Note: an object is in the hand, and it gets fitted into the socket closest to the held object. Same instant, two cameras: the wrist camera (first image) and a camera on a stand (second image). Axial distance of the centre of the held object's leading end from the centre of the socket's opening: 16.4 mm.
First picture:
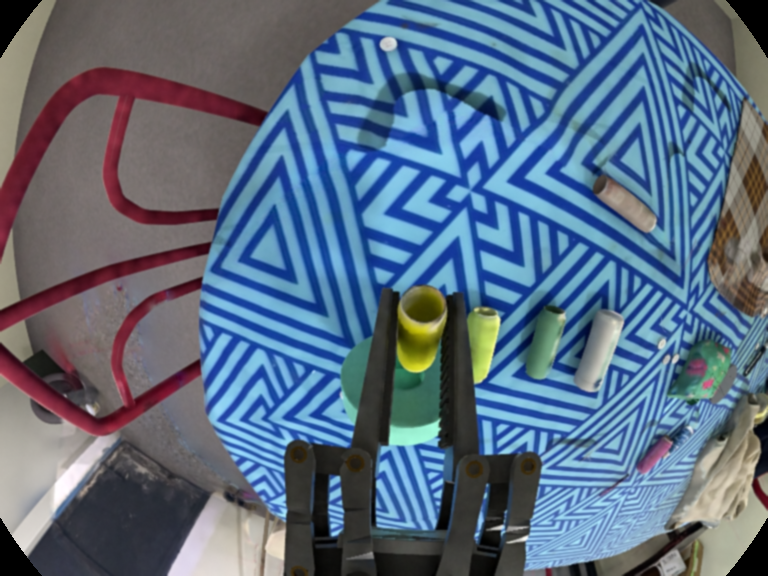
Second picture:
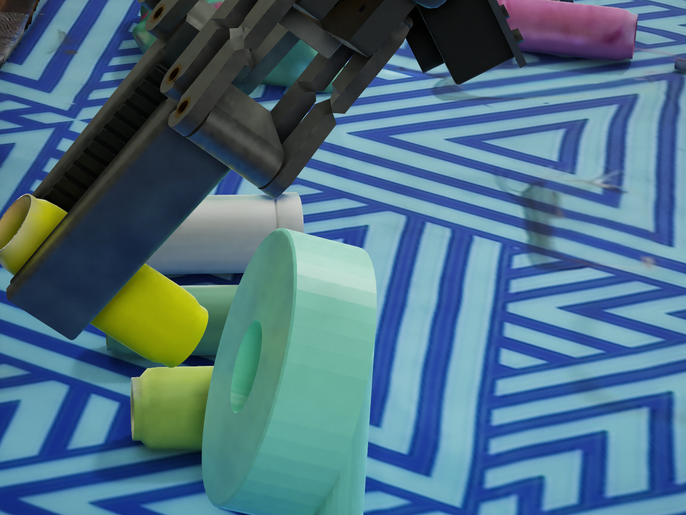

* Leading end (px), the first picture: (415, 356)
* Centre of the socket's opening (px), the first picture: (403, 373)
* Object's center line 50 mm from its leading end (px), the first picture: (422, 312)
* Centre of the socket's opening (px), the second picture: (246, 366)
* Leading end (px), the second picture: (186, 337)
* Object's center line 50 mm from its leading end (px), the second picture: (33, 239)
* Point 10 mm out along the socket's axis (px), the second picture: (209, 357)
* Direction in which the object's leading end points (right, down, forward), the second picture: [0.75, 0.51, 0.41]
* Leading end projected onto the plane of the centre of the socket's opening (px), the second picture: (245, 351)
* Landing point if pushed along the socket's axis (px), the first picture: (412, 375)

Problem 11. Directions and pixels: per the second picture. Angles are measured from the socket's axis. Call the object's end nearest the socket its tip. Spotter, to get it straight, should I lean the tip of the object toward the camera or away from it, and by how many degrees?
Toward the camera, 11°

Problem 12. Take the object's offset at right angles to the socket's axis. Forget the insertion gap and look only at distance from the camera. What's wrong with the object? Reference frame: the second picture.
Too far from the camera.

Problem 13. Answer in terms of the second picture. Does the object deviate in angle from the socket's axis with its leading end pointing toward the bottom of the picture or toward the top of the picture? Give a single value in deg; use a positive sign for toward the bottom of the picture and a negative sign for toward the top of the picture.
18

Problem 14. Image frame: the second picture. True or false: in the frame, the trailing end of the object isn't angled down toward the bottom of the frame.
True

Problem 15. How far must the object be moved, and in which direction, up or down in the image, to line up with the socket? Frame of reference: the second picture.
3.7 mm down

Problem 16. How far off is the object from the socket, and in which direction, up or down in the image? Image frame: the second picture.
3.7 mm up

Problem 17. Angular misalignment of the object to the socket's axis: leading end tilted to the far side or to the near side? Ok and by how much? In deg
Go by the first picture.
Far side, 21 deg

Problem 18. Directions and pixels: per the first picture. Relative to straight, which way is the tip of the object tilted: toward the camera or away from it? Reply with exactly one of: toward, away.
away

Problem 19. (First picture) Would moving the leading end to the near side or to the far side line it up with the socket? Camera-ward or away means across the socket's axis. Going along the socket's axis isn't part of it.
Far side
